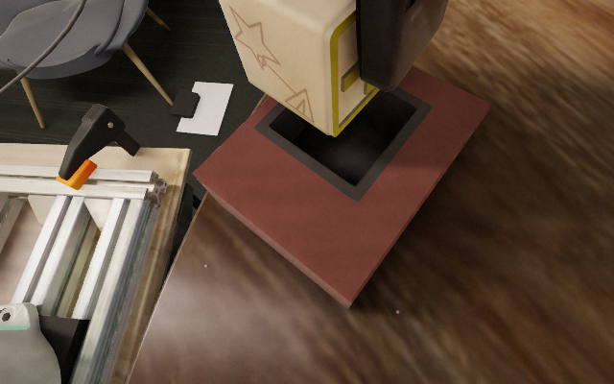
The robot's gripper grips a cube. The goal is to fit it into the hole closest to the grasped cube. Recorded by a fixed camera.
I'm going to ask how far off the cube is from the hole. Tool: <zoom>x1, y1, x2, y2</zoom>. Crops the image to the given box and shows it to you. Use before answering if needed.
<zoom>160, 0, 500, 340</zoom>
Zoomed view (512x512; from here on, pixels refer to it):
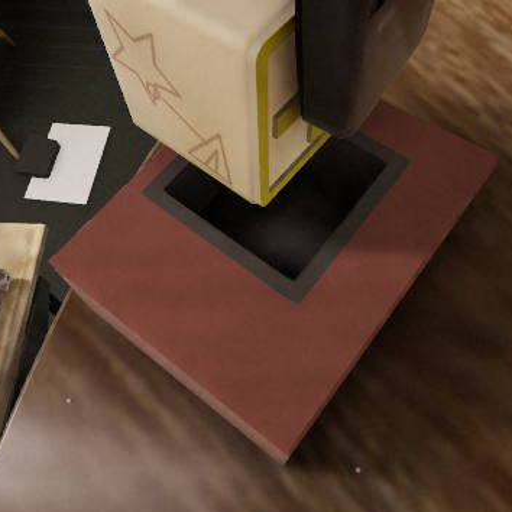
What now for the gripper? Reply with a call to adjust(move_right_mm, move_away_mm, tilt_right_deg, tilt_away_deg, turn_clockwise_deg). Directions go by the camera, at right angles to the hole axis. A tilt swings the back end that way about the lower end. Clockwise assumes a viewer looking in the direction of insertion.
adjust(5.2, -6.8, 0, -1, -1)
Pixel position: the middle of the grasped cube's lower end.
(245, 112)
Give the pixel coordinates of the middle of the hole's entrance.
(274, 176)
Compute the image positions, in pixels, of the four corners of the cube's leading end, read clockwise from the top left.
(127, 126), (233, 32), (366, 98), (260, 212)
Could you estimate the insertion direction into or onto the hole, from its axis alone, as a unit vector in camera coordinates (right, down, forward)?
[0.08, 0.40, 0.91]
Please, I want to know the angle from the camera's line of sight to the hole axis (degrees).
37°
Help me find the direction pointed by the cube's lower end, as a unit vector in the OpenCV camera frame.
[0.08, 0.42, 0.91]
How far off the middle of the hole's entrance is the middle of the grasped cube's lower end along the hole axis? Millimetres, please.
10.0 mm
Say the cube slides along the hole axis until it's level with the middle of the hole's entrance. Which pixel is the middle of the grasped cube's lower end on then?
(247, 149)
